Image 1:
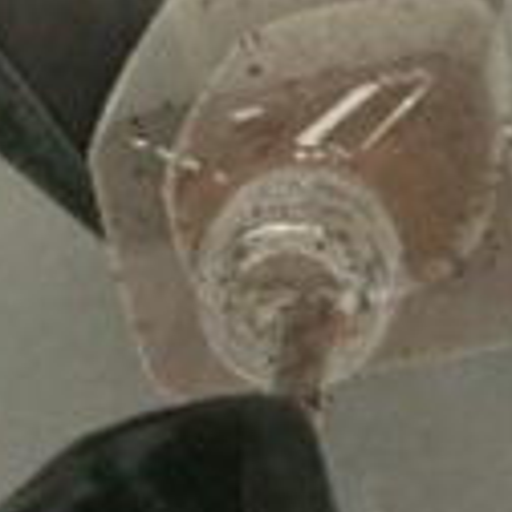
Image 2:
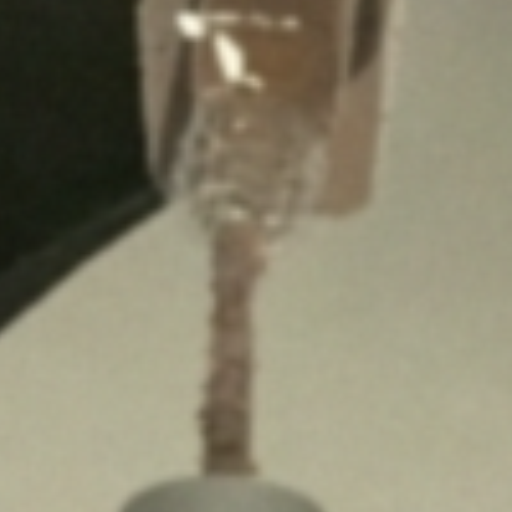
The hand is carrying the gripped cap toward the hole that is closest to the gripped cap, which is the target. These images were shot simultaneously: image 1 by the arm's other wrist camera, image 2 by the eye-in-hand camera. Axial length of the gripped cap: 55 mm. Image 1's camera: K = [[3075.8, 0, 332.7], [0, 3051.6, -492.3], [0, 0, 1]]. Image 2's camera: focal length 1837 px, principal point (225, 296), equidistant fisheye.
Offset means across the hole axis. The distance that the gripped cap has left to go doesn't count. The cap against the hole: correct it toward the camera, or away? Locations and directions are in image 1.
away
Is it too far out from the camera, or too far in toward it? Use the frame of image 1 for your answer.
Too far in toward the camera, 1 mm.
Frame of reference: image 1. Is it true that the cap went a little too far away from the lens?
No
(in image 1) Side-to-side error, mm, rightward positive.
2 mm
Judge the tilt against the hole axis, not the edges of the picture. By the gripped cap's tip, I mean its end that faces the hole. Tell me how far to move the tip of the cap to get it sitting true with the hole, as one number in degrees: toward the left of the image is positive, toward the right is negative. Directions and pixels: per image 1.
-3°
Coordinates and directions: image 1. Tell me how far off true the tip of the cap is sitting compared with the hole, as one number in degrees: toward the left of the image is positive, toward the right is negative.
3°
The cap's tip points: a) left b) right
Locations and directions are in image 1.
a
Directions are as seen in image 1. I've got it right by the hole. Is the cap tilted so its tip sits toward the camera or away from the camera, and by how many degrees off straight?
Tip toward the camera, 5°
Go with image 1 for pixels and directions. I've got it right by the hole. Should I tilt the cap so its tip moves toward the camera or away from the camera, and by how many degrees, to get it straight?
Tip away from the camera, 5°
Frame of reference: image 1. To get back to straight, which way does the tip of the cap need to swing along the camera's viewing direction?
Away from the camera
